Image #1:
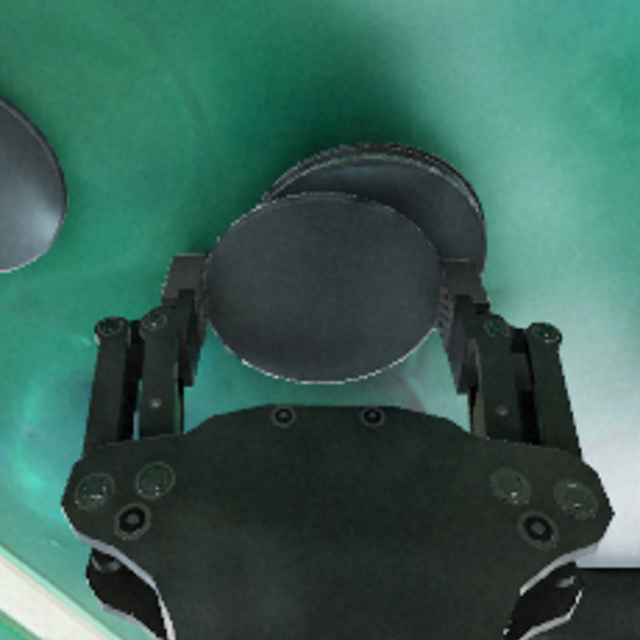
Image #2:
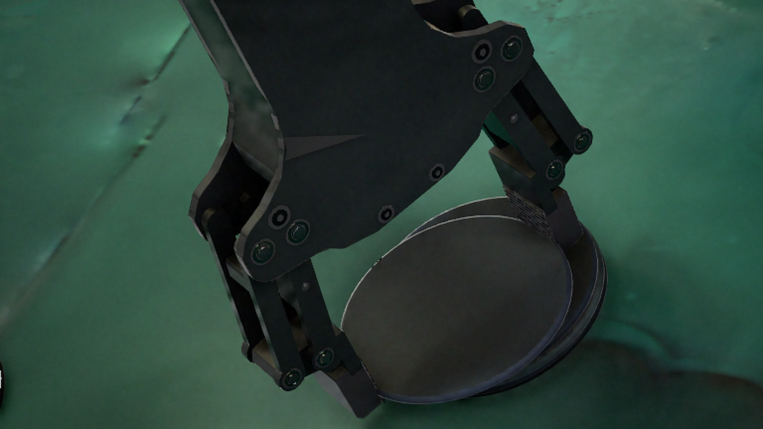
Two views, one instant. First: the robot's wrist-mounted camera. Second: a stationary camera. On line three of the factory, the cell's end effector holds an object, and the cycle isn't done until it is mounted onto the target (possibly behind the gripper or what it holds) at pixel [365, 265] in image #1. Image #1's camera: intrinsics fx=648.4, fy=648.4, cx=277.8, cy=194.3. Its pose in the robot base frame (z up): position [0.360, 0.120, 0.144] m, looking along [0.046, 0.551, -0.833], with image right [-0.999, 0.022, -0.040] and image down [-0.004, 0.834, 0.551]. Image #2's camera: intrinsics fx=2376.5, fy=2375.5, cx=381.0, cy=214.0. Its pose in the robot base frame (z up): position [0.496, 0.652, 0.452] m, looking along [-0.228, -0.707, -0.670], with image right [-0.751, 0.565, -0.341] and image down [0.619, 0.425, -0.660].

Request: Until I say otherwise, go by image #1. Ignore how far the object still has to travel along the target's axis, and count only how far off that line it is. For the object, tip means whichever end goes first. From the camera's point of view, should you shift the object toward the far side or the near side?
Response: The near side
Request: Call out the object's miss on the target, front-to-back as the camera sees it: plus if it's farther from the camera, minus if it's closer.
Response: +5.1 mm
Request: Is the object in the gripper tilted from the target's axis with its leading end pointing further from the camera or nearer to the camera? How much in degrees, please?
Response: further, 1 degree
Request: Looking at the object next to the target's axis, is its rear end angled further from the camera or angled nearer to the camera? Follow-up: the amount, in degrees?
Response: nearer, 1 degree
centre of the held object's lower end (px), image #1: [321, 293]
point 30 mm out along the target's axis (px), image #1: [374, 351]
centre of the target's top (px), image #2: [479, 283]
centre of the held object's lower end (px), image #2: [456, 311]
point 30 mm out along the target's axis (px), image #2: [443, 208]
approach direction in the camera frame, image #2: [0.34, 0.66, 0.67]
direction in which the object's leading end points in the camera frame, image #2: [0.35, 0.67, 0.65]
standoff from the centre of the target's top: 4.1 mm
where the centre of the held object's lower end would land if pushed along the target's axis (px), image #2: [461, 321]
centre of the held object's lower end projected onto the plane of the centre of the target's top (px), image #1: [321, 282]
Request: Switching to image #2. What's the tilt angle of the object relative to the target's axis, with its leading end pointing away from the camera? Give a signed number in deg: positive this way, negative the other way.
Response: -1
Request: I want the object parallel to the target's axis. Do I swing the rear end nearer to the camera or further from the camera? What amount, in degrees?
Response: nearer, 1 degree
